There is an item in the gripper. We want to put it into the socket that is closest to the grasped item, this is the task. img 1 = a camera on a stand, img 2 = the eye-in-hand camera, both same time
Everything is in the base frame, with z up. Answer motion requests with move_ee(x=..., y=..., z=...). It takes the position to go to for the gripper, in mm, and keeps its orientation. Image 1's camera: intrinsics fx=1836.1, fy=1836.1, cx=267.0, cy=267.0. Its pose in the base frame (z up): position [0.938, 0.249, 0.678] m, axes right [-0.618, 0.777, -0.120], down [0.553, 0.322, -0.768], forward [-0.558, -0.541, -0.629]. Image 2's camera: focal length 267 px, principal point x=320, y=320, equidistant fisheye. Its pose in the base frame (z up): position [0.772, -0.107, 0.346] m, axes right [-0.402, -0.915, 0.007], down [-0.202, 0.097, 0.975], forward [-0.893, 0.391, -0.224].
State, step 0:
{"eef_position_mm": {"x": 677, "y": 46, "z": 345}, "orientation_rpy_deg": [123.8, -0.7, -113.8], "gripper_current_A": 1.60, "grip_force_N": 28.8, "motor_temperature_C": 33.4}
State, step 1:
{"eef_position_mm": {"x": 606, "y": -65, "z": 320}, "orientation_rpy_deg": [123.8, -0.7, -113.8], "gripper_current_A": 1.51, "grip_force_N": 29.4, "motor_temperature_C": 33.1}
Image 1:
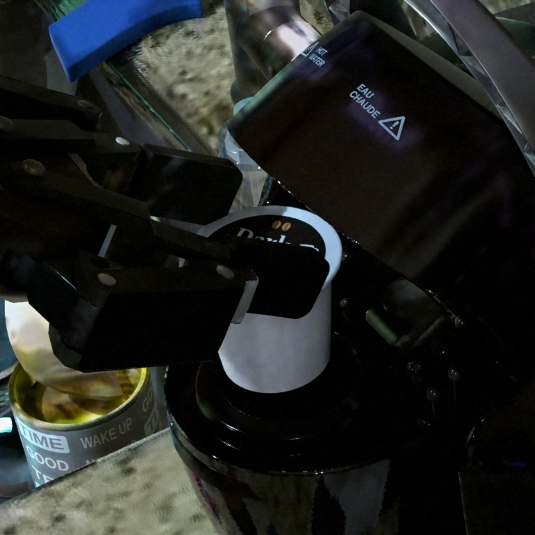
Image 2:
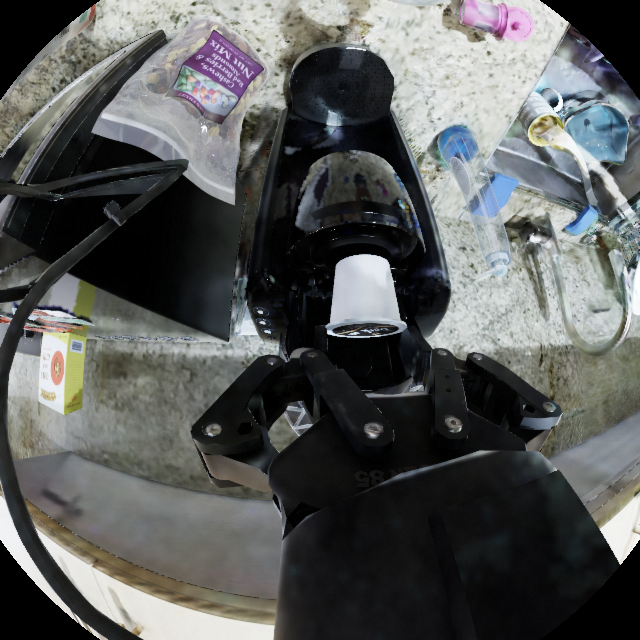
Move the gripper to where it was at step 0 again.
move_ee(x=677, y=46, z=345)

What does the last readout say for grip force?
29.4 N
